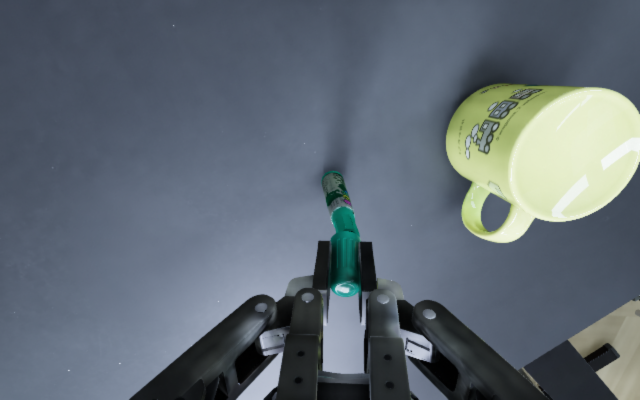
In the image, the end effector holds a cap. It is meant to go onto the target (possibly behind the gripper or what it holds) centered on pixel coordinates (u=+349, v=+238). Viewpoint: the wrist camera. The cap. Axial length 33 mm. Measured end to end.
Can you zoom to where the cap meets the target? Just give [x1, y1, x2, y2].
[290, 190, 400, 300]
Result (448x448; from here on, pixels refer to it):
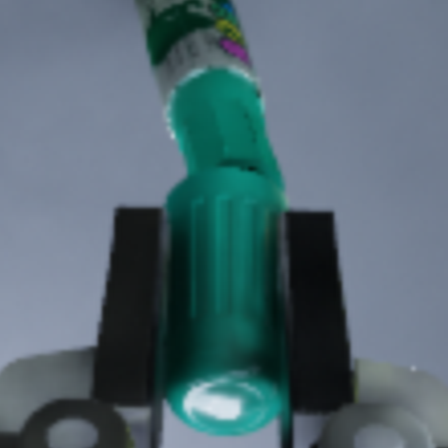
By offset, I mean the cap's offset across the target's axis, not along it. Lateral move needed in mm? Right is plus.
2 mm
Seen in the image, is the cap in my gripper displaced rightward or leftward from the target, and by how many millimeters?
Leftward, 2 mm
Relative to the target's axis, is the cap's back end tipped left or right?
Left
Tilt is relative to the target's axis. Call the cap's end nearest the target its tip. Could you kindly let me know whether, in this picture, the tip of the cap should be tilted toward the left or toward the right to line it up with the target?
The tip should be tilted toward the left.
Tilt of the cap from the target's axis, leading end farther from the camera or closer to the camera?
Closer
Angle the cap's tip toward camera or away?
away
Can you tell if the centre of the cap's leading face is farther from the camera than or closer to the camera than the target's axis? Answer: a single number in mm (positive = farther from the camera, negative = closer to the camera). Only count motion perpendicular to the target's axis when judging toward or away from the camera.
-1
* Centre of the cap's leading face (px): [226, 212]
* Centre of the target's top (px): [240, 197]
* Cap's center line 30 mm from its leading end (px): [227, 386]
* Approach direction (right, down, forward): [-0.05, -0.34, 0.94]
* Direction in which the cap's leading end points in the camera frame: [0.06, -0.59, 0.80]
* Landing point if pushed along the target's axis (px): [222, 195]
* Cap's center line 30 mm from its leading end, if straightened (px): [257, 330]
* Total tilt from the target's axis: 18°
